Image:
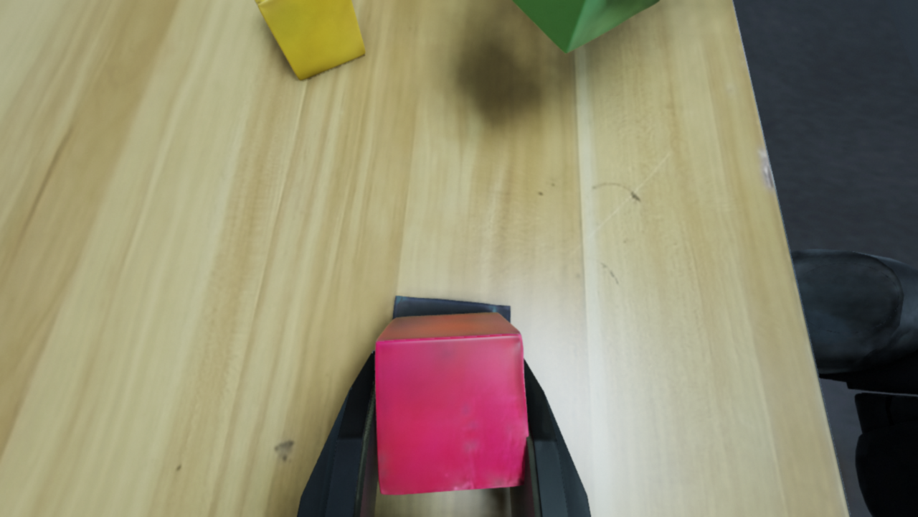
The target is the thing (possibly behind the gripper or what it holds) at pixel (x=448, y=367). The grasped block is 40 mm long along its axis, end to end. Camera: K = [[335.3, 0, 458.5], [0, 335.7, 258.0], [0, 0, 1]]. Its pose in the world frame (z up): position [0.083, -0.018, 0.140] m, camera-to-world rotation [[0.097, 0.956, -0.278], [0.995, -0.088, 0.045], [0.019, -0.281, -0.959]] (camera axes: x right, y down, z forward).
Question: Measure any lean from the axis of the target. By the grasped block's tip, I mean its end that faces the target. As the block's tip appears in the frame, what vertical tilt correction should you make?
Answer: Tip tilted down
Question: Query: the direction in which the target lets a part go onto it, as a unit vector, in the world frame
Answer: [0.00, 0.00, -1.00]
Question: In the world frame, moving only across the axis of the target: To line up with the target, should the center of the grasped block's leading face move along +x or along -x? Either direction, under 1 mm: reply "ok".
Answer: ok
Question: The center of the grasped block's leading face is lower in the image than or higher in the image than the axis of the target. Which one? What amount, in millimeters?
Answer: 0 mm
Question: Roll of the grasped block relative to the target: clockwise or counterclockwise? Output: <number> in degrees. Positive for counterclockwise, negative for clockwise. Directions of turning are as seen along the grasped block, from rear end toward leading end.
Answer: 6
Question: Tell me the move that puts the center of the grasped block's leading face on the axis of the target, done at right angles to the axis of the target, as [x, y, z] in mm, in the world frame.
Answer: [0.0, -0.4, 0.0]
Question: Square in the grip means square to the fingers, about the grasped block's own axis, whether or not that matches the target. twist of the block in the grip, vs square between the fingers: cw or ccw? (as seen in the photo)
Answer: ccw
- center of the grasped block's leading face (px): [449, 367]
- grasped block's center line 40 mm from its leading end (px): [454, 412]
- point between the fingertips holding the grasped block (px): [455, 354]
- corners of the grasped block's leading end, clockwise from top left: [394, 316], [499, 311], [503, 417], [398, 424]
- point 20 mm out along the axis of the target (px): [447, 368]
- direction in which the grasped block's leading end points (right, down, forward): [-0.06, 0.04, 1.00]
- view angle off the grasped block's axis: 16 degrees
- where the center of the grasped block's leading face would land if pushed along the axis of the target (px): [449, 366]
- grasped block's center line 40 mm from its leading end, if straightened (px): [448, 372]
